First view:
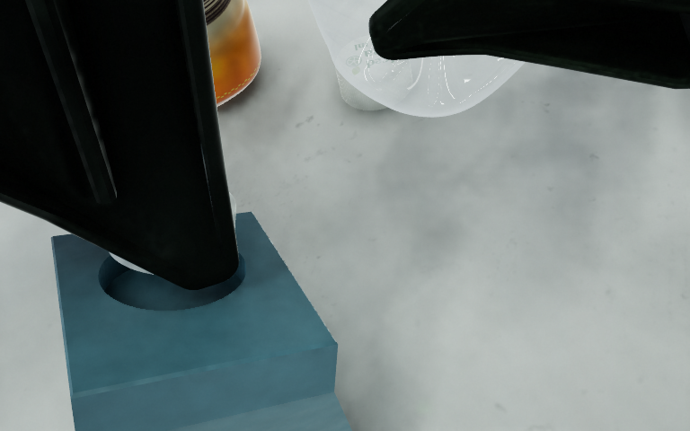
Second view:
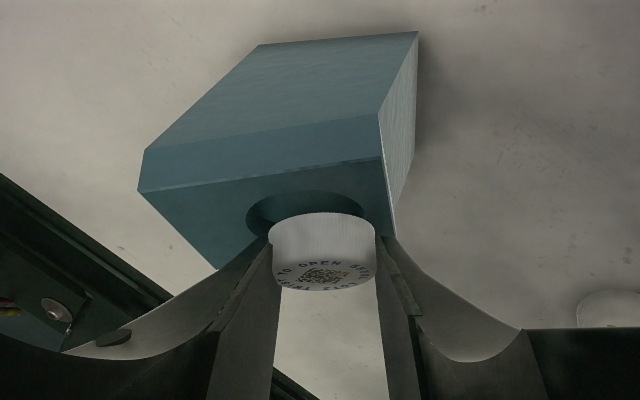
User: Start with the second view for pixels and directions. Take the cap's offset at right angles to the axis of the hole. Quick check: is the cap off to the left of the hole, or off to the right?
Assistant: It's off to the right.
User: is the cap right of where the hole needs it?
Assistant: yes
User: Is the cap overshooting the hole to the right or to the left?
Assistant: right
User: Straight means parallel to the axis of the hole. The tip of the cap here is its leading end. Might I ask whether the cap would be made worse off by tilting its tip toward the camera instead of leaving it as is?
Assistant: Yes
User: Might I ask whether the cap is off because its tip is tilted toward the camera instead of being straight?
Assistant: Yes
